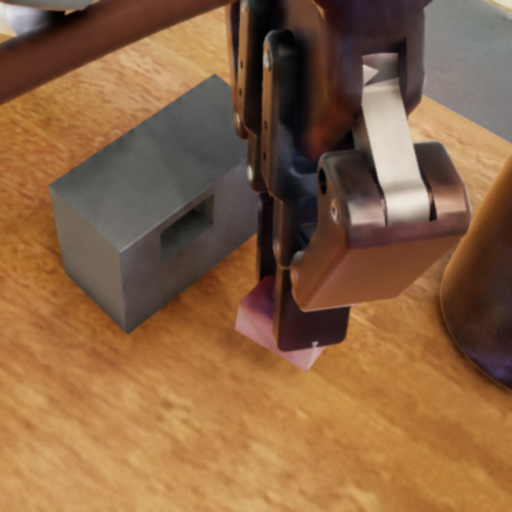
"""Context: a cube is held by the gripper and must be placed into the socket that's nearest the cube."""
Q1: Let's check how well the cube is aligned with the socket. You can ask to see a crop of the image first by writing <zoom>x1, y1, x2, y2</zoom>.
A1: <zoom>70, 110, 310, 350</zoom>
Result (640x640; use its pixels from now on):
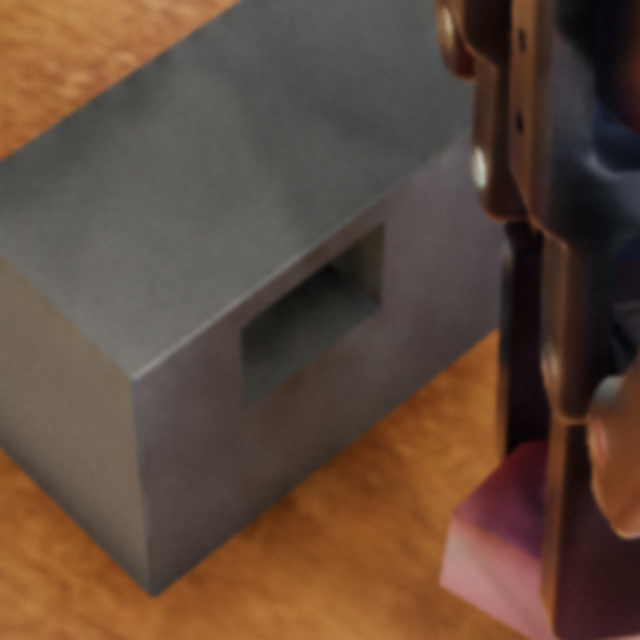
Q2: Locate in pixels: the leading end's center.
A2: (507, 487)
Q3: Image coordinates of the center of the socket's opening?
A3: (313, 317)
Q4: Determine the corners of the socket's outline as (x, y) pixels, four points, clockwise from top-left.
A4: (240, 327), (385, 219), (380, 308), (243, 413)
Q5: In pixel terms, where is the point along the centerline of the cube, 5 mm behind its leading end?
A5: (539, 512)
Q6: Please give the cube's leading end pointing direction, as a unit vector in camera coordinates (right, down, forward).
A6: [-0.77, -0.58, 0.28]
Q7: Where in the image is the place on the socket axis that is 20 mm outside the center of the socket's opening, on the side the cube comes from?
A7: (423, 416)
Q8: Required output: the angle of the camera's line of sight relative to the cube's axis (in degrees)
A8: 75°
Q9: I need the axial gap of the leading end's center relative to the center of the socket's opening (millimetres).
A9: 35.1 mm
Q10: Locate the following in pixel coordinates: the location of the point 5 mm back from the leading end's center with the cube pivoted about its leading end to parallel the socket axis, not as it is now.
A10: (536, 513)
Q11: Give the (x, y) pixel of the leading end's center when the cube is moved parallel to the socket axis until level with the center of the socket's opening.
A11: (309, 310)
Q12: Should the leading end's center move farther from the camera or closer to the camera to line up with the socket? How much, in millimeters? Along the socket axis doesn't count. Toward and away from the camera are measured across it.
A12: Farther, 2.4 mm
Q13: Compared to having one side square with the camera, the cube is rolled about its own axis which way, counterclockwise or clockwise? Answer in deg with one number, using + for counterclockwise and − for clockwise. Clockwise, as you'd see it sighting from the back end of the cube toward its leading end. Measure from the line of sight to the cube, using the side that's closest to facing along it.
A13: -28
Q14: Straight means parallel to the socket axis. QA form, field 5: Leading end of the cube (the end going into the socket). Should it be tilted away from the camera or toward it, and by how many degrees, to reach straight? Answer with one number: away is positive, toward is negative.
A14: 4°
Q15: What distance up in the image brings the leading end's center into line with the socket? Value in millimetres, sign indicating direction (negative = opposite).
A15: -0.4
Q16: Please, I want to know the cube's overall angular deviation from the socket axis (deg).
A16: 6°
